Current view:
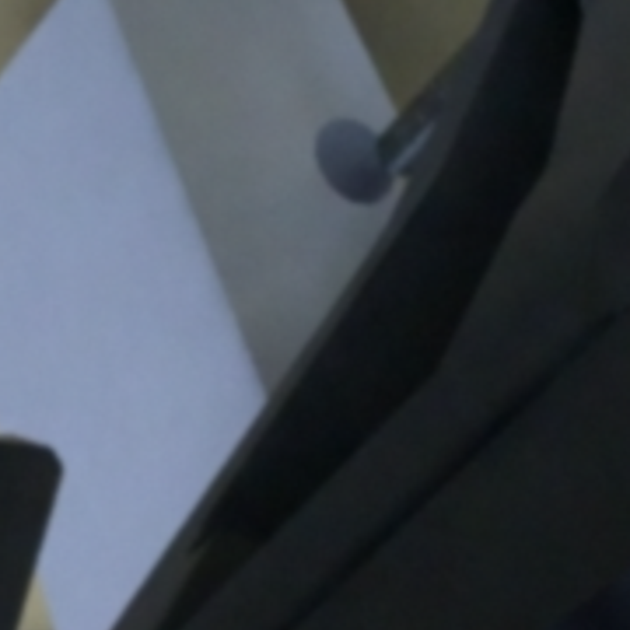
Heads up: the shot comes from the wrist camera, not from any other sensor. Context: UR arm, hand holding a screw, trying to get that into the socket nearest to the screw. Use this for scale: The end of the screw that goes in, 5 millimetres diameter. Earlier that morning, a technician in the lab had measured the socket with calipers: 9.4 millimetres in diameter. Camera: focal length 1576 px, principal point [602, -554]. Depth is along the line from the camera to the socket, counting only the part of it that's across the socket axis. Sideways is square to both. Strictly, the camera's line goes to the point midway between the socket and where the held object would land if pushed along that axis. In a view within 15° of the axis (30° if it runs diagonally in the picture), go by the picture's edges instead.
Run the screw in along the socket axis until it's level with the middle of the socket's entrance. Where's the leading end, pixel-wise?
[363, 191]
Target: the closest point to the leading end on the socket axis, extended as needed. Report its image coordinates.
[386, 126]
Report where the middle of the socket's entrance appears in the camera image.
[355, 160]
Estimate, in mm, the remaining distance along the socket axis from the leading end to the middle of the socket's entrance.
5.9 mm
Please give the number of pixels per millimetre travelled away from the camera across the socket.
7.5
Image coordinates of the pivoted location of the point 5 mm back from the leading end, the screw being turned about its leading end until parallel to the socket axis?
[422, 127]
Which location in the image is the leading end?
[395, 156]
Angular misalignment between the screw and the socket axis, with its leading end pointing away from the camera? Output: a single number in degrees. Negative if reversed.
-1
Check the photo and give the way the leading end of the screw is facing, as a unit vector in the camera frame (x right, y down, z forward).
[-0.59, 0.74, 0.33]
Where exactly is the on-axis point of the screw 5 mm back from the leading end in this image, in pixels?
[422, 126]
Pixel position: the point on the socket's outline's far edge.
[378, 135]
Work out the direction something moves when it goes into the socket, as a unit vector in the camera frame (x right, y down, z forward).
[-0.59, 0.73, 0.34]
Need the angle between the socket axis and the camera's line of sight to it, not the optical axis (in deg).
46°
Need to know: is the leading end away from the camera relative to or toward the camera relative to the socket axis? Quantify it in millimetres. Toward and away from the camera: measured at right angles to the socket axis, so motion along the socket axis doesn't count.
Toward, 1.9 mm
